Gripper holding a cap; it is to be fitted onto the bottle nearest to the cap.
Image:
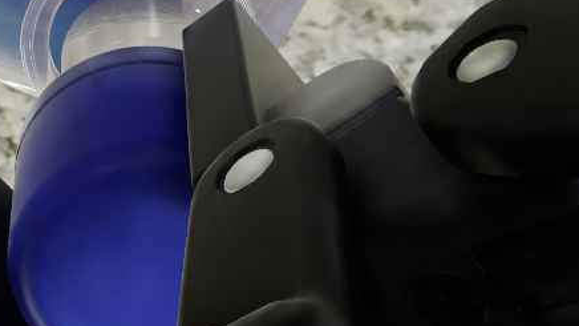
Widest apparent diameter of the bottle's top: 202 px
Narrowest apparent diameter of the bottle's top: 167 px
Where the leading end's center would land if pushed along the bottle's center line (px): (142, 126)
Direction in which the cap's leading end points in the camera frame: [-0.03, -0.47, 0.88]
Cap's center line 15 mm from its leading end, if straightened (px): (151, 242)
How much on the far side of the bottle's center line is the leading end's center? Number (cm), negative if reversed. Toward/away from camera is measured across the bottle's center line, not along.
0.02
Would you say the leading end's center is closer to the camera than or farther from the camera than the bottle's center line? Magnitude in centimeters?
0.02 cm farther
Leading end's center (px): (145, 160)
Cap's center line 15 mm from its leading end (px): (150, 233)
